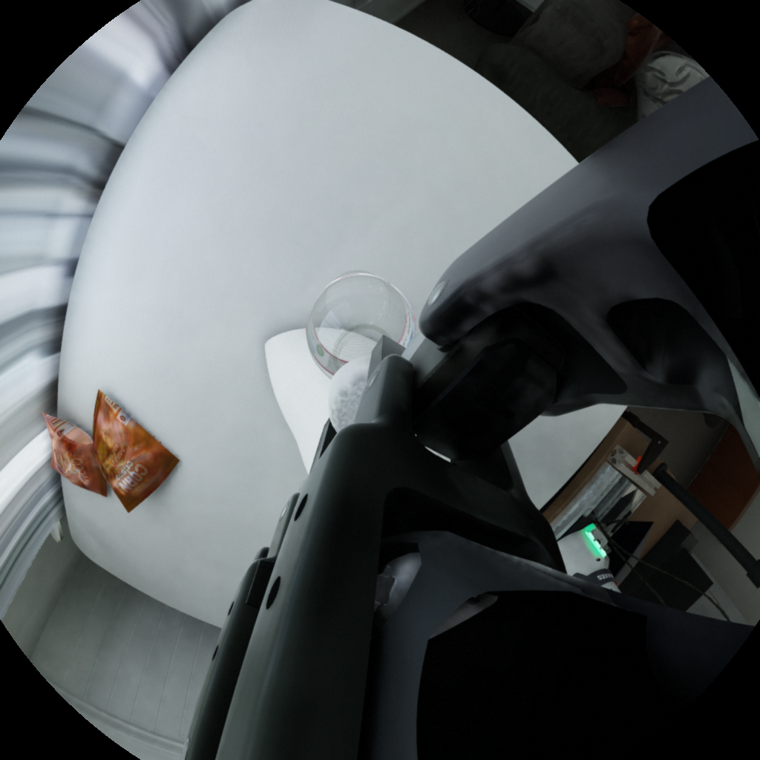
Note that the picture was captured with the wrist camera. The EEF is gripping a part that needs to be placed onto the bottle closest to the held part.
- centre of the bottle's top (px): [365, 363]
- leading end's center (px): [370, 394]
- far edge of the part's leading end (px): [375, 428]
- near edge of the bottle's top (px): [361, 336]
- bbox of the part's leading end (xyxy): [327, 354, 412, 428]
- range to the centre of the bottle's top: 12.5 cm
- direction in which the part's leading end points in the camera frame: [-0.17, -0.47, 0.87]
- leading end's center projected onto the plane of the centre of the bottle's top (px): [366, 367]
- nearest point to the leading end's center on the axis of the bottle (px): [369, 388]
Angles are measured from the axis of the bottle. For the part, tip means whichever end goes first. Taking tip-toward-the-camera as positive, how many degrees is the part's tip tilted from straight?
6.6 degrees
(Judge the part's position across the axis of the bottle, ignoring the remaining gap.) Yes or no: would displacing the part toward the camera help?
Yes
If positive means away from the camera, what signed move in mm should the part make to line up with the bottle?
-2.0 mm
